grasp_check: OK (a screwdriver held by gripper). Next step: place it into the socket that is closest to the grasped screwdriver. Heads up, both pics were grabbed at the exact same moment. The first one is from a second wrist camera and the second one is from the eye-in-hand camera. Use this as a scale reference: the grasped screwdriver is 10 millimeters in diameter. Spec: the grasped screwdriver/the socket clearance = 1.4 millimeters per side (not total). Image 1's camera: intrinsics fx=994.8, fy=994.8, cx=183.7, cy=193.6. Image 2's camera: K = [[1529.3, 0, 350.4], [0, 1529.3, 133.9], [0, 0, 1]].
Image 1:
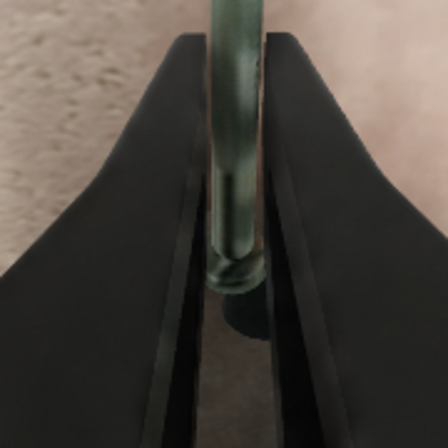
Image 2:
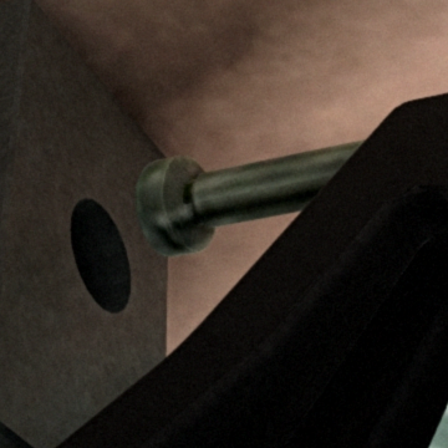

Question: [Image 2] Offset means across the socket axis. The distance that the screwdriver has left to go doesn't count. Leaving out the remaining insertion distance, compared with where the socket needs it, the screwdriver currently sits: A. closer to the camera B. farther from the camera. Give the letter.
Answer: A
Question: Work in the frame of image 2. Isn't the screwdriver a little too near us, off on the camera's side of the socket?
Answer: Yes
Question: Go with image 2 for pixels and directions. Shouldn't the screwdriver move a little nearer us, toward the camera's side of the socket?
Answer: No
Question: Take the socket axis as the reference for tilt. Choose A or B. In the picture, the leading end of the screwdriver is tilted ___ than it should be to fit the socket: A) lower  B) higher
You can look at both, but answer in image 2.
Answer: B
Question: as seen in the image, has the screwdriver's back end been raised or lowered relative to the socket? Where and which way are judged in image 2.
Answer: it's been lowered.
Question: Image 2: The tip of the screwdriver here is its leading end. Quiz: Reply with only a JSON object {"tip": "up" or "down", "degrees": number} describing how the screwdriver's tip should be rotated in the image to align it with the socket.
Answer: {"tip": "down", "degrees": 6}
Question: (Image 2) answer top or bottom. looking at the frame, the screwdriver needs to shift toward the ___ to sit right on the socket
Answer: bottom
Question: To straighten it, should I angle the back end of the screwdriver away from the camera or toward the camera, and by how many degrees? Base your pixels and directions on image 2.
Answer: Away from the camera, 11 degrees
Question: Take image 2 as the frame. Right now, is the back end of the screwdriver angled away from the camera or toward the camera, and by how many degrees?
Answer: Toward the camera, 11 degrees
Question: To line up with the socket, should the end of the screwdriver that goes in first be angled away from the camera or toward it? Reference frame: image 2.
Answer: toward
